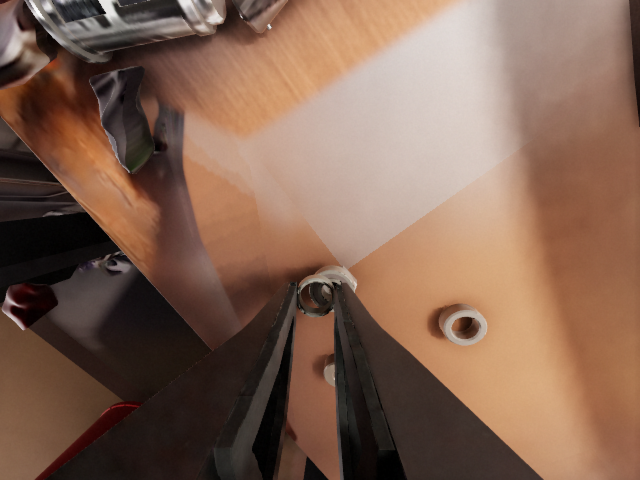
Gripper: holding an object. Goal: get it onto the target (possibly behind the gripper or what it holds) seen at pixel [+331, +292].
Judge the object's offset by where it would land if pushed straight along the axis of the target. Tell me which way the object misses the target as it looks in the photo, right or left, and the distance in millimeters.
Left, 7.0 millimeters

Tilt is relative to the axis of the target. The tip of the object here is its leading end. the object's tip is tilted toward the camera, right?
no
